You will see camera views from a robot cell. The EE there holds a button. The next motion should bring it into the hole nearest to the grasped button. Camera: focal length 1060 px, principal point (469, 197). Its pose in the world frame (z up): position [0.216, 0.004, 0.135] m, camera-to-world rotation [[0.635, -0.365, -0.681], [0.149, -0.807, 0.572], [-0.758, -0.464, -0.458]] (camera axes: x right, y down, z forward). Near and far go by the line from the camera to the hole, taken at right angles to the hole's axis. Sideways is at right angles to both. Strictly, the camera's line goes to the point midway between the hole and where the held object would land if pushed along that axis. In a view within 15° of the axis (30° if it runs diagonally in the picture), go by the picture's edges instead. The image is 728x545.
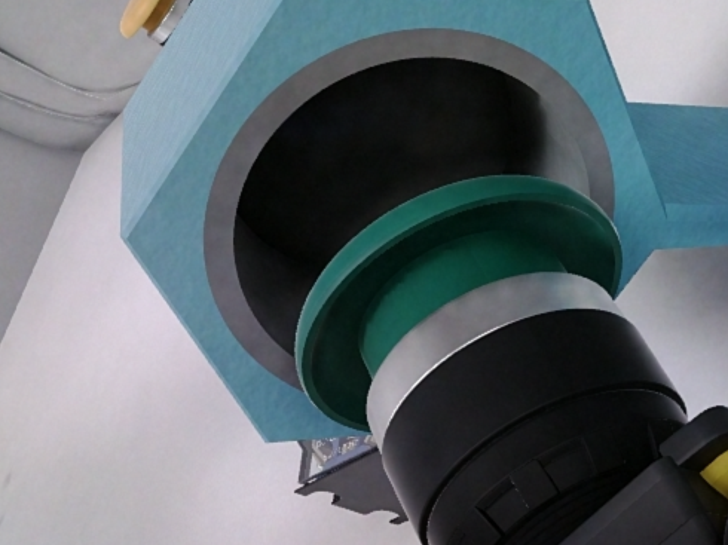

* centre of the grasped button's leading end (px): (447, 285)
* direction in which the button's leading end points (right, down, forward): [-0.39, -0.65, 0.65]

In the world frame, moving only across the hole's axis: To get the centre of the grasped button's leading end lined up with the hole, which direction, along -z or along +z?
+z
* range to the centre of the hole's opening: 12.7 cm
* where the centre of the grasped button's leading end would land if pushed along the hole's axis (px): (428, 248)

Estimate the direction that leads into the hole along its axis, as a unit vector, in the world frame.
[-0.62, 0.79, 0.00]

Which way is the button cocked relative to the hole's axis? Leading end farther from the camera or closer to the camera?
closer

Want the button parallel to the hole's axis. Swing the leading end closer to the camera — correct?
no
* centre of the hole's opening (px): (419, 233)

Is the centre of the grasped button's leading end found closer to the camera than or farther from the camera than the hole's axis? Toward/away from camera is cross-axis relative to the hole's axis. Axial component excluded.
farther

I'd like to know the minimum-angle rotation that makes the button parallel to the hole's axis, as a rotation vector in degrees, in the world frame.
[-14, -11, 10]
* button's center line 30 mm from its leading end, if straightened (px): (534, 448)
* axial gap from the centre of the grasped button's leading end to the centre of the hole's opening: 9 mm
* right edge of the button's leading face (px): (582, 212)
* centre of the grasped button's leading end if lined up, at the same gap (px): (438, 268)
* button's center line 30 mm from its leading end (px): (566, 509)
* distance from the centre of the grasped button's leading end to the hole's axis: 3 mm
